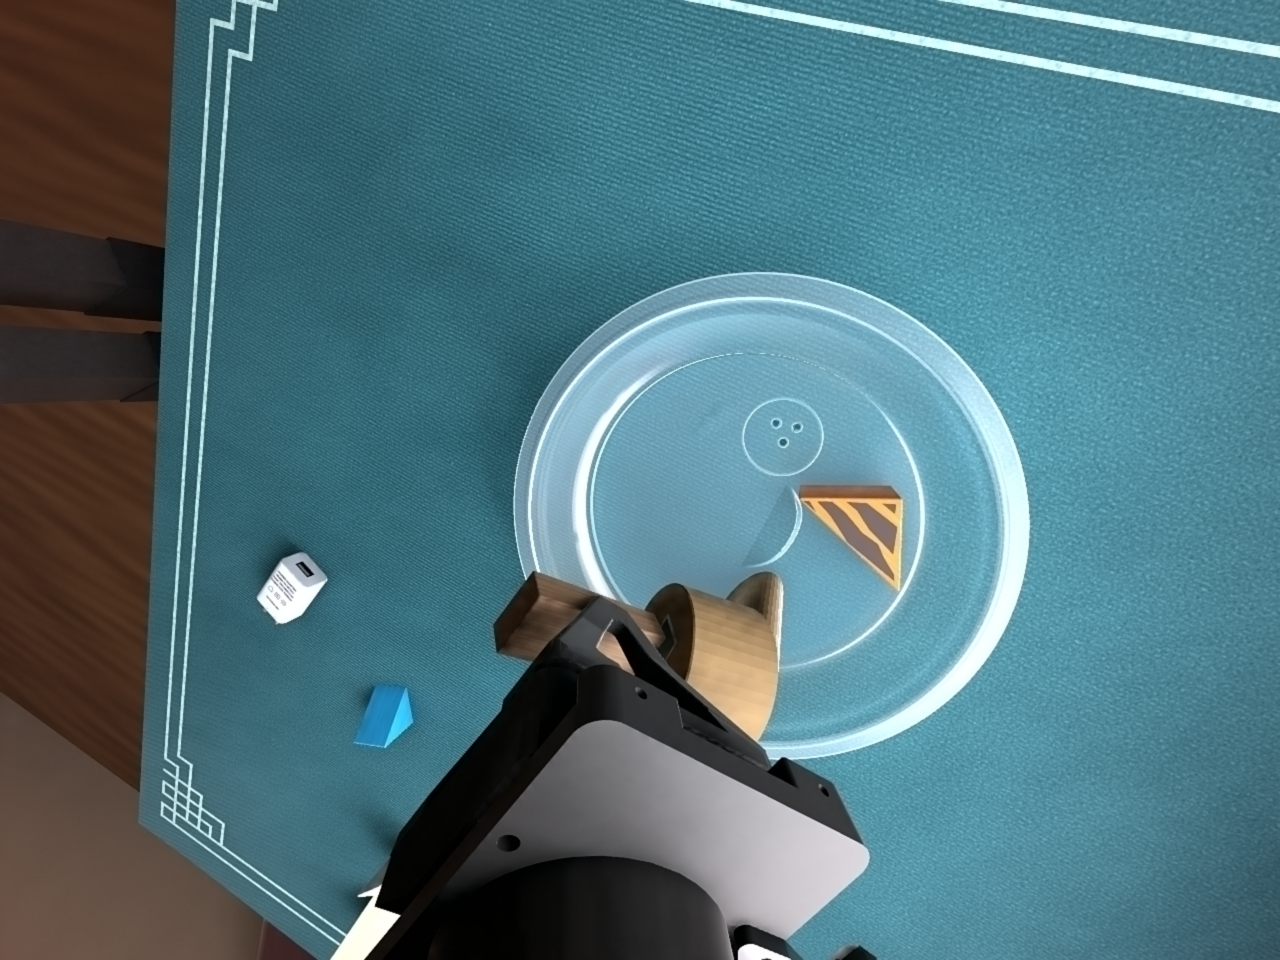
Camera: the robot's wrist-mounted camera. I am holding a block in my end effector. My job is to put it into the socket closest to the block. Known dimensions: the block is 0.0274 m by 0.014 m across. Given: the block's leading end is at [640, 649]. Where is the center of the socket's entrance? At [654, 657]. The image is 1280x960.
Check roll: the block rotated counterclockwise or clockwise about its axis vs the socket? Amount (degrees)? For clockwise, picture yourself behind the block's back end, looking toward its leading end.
Clockwise, 1°

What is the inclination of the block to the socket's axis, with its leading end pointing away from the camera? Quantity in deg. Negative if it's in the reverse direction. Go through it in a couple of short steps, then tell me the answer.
If it were straight, the block would be seen about 68° from end-on
It's seen about 50° from end-on
Its back end leans 68 - 50 = 18° toward the camera, so its leading end points away from the camera
Final answer: 18
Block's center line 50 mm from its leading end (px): [537, 617]
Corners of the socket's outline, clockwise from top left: [666, 617], [674, 643], [641, 698], [636, 669]
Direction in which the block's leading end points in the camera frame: [0.73, 0.40, 0.54]
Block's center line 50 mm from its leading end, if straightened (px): [523, 615]
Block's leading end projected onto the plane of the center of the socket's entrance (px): [655, 653]
